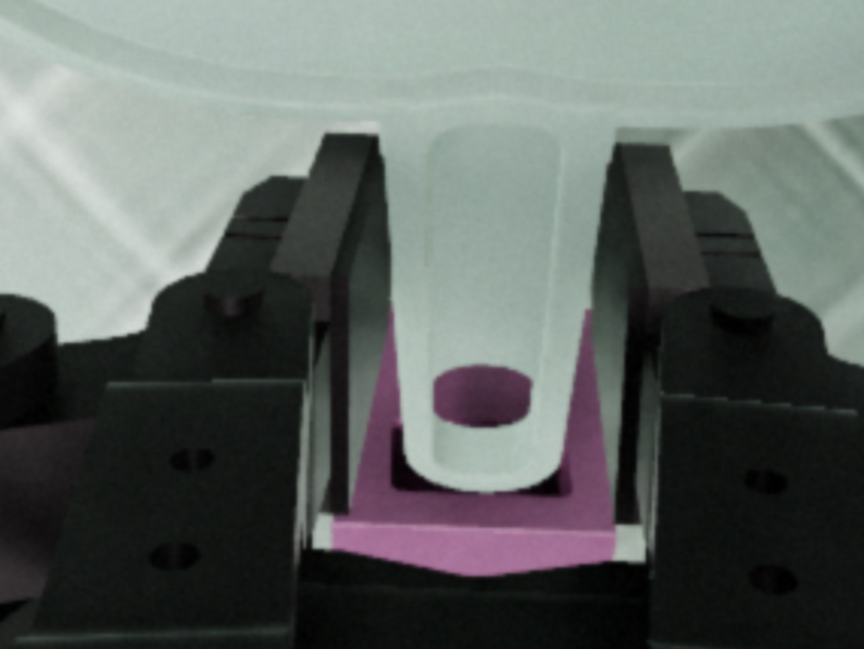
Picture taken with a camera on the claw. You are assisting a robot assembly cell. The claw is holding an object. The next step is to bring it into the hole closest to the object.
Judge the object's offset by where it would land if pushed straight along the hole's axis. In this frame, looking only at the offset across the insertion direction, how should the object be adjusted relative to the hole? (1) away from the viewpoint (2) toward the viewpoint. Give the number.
1
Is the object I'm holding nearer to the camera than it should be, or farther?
It's nearer than it should be.
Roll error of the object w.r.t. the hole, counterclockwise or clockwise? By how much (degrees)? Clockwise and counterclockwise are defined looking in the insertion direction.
Clockwise, 1 degree
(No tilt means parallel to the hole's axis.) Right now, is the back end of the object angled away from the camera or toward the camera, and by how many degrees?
Toward the camera, 12 degrees
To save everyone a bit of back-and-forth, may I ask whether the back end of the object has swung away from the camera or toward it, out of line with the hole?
Toward
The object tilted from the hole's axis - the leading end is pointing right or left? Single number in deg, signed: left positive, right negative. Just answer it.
0
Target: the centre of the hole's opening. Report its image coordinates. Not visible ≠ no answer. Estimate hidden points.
(480, 456)
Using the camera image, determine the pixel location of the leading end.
(478, 467)
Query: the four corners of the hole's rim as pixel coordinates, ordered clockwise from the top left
(392, 417), (568, 423), (571, 497), (387, 490)
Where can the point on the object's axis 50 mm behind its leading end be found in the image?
(489, 262)
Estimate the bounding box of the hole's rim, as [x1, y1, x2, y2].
[387, 417, 571, 497]
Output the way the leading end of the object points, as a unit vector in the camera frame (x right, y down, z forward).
[-0.03, 0.65, 0.76]
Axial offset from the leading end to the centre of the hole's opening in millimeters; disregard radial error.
2.4 mm
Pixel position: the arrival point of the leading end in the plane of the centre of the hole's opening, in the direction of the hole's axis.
(477, 478)
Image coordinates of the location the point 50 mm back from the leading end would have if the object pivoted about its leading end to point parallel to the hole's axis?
(496, 191)
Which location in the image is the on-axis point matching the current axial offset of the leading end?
(481, 444)
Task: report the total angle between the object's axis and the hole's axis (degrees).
12 degrees
